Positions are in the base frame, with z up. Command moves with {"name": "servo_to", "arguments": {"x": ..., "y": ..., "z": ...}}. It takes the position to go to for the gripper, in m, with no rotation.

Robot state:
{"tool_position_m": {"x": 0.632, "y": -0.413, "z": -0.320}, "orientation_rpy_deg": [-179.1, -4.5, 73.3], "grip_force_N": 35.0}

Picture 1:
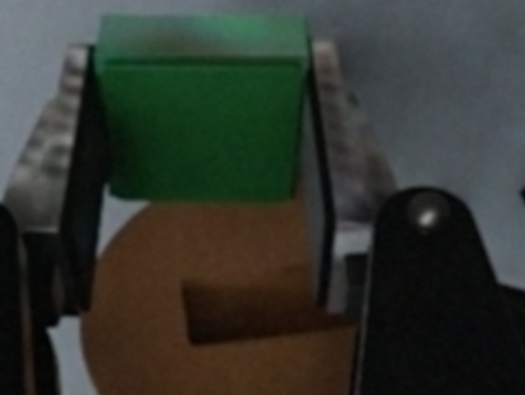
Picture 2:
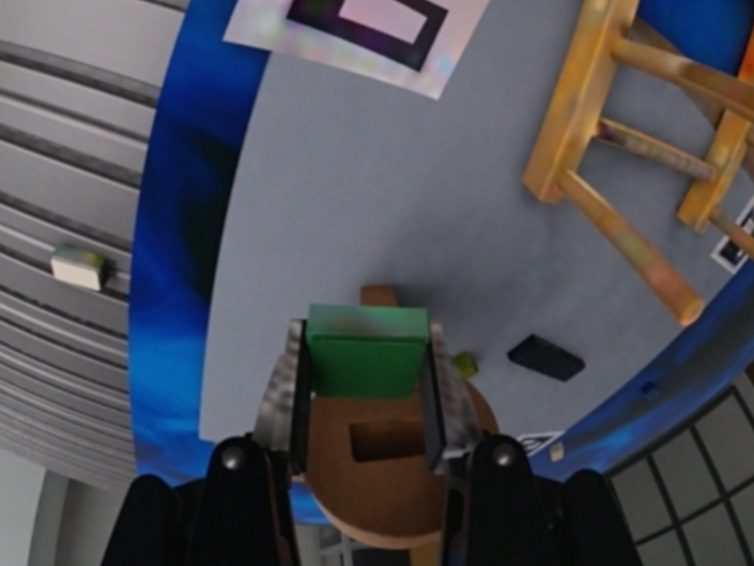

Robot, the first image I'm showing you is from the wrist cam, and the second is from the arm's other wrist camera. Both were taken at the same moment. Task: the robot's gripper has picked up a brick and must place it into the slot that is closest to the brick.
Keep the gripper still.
{"name": "servo_to", "arguments": {"x": 0.632, "y": -0.413, "z": -0.320}}

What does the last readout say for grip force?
35.0 N
